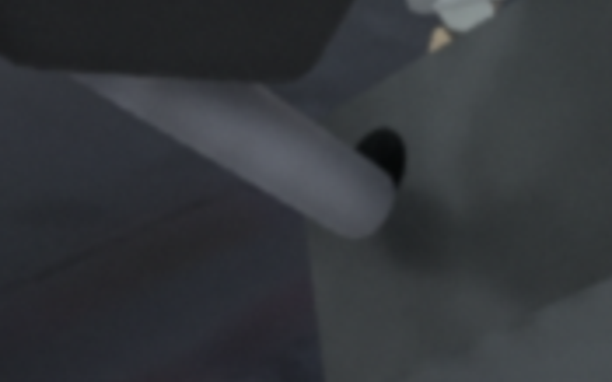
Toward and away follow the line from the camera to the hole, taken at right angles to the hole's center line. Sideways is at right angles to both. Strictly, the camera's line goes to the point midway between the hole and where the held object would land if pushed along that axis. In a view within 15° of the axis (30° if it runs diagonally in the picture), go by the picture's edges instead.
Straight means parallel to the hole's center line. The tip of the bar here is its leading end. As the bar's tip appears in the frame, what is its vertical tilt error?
Tip tilted down
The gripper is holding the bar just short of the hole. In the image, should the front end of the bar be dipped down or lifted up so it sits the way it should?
up
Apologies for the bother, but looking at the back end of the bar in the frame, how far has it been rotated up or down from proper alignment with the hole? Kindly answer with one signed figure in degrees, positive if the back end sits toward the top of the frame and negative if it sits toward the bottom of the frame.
+9°
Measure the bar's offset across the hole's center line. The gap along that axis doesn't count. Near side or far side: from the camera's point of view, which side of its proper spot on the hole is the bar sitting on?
Near side
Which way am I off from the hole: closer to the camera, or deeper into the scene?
Closer to the camera.
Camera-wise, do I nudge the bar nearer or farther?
farther
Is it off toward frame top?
No
